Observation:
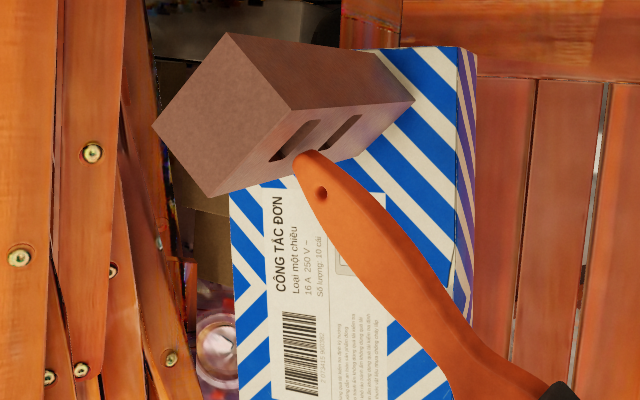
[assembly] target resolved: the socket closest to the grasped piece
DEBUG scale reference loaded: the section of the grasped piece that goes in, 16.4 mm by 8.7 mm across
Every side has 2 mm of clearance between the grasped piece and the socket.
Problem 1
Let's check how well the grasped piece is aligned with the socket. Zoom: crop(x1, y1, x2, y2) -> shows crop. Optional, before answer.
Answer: crop(230, 80, 470, 320)
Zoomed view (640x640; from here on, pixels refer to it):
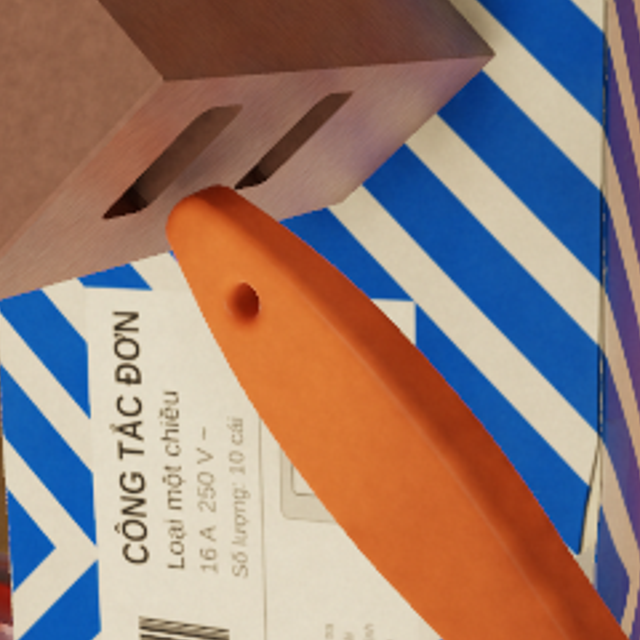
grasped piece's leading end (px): (187, 199)
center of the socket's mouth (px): (173, 162)
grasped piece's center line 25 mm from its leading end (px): (309, 351)
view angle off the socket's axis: 75.6°
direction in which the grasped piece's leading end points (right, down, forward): [-0.62, -0.77, 0.16]
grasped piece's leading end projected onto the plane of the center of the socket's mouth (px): (175, 185)
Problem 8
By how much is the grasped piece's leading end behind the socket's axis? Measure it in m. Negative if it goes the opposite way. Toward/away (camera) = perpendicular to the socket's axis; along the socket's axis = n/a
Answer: 0.0100
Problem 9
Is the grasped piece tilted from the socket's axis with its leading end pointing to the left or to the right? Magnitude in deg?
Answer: 0.9° right
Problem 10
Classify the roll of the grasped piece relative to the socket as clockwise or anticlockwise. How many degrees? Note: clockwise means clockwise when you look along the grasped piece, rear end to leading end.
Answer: 17.1° anticlockwise
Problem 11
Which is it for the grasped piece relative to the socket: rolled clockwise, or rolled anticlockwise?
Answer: anticlockwise
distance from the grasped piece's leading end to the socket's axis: 0.0101 m
